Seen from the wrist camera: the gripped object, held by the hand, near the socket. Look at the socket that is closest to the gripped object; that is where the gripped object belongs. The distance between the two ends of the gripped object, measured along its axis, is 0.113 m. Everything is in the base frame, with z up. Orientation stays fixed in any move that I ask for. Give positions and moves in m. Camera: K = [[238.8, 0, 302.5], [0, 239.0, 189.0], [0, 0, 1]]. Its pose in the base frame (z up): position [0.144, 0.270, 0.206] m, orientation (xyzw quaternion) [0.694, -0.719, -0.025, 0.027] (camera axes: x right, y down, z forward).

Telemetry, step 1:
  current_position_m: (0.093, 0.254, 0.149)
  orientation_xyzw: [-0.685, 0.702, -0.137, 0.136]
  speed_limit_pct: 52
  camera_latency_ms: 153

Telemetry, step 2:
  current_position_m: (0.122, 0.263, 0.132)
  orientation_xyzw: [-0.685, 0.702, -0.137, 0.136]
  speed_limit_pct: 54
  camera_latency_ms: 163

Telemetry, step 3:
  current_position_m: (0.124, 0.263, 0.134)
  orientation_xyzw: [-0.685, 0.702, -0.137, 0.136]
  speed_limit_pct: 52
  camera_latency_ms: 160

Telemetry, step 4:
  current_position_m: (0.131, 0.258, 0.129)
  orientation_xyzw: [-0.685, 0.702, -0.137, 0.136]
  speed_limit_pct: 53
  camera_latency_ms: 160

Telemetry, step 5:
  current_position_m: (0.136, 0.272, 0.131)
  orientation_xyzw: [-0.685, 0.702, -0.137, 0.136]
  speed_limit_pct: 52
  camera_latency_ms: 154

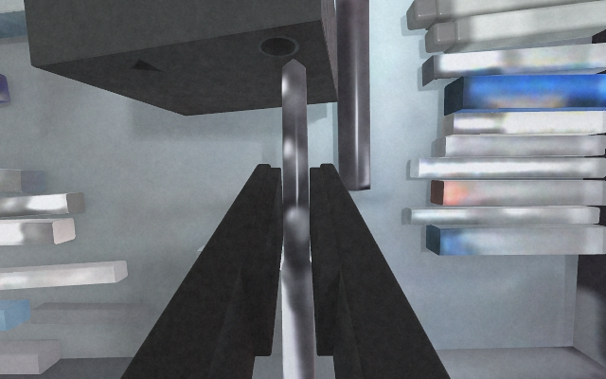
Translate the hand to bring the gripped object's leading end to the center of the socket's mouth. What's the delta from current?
(0.004, 0.005, 0.001)
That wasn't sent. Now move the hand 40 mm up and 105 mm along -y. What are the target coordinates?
(0.136, 0.167, 0.171)
